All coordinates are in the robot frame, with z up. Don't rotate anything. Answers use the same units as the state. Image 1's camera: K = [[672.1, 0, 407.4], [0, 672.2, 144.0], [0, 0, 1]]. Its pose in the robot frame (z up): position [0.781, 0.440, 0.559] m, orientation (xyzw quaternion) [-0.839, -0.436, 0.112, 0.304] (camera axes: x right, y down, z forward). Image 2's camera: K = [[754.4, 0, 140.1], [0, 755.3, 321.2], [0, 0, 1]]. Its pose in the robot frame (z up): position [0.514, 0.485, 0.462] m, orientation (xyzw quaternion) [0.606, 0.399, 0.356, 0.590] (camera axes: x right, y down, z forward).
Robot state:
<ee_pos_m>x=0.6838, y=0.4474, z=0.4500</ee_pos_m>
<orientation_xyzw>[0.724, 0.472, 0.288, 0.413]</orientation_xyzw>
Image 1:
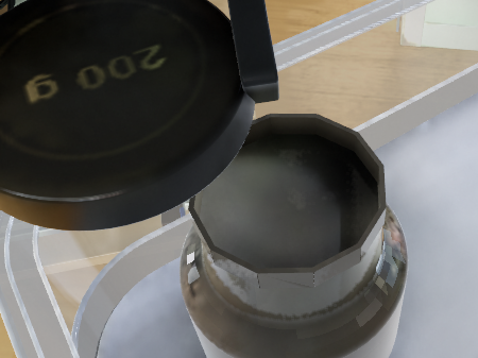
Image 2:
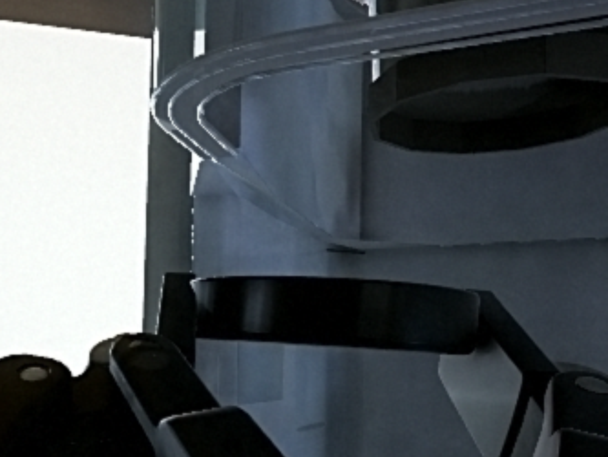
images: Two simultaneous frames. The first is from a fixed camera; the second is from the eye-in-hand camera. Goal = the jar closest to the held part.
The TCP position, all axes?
x=0.6838, y=0.4474, z=0.4500

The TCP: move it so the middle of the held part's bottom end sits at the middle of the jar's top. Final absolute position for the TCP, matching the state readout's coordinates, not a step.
x=0.6982, y=0.4789, z=0.4129

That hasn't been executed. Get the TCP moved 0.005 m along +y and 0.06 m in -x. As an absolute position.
x=0.6238, y=0.4524, z=0.4500
